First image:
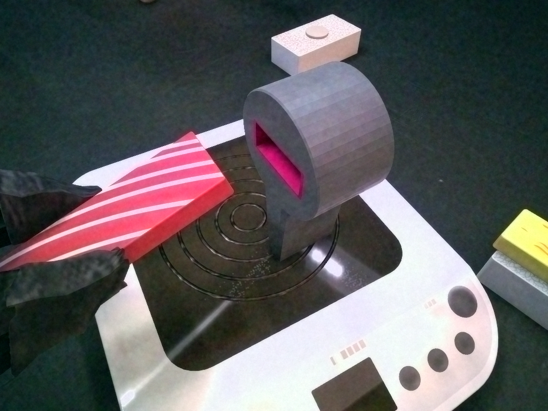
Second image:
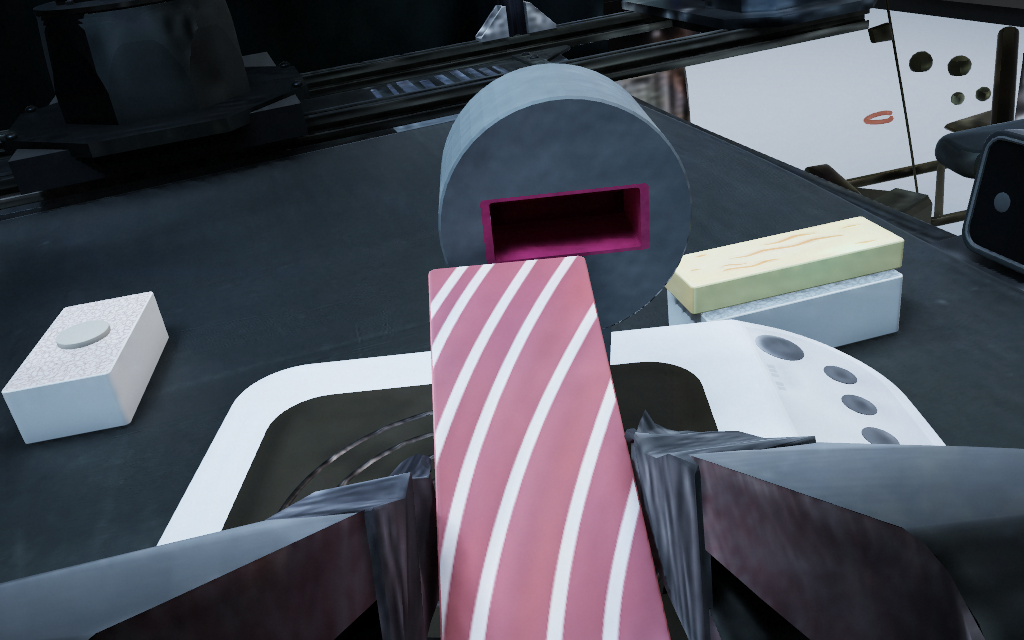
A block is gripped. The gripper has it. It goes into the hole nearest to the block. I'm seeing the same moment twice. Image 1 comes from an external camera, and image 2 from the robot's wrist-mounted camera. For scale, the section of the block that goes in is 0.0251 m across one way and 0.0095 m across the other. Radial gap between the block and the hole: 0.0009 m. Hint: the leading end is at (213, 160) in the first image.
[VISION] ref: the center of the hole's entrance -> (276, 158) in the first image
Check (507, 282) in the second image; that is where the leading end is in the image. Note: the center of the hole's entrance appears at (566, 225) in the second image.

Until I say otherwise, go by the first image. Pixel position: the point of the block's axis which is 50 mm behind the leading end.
(85, 247)
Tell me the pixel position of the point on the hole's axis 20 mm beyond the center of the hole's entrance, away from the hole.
(223, 182)
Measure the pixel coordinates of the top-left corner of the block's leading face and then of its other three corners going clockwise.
(191, 129), (227, 177), (236, 192), (202, 146)
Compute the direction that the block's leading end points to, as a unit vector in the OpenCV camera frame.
[0.81, -0.57, 0.10]
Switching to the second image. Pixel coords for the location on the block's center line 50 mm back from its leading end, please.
(542, 550)
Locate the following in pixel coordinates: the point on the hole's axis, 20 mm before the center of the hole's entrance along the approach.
(580, 269)
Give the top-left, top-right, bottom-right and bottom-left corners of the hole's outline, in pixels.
(488, 203), (639, 187), (641, 246), (495, 262)
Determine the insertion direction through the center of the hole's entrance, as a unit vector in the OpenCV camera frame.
[-0.06, -0.45, 0.89]
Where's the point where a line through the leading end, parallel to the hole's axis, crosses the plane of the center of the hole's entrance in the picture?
(502, 242)
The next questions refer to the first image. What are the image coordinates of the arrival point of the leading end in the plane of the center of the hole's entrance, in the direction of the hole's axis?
(258, 141)
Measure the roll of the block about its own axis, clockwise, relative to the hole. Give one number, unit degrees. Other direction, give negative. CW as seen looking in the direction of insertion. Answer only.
1
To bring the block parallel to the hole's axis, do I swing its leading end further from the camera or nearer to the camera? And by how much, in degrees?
Further, 13°
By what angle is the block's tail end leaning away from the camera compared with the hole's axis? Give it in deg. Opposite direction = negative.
13
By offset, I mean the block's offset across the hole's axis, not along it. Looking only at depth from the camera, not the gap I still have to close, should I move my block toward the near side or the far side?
Toward the near side.
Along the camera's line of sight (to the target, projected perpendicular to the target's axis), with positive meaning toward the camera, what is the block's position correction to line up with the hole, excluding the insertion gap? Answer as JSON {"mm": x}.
{"mm": 9}
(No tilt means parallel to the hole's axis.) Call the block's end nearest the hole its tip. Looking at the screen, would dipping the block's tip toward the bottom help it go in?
Yes
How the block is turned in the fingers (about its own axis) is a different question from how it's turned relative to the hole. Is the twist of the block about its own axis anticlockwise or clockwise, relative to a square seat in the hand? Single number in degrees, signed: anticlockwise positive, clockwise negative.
-3
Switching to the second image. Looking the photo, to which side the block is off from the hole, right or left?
Left
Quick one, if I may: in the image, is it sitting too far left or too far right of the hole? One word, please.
left
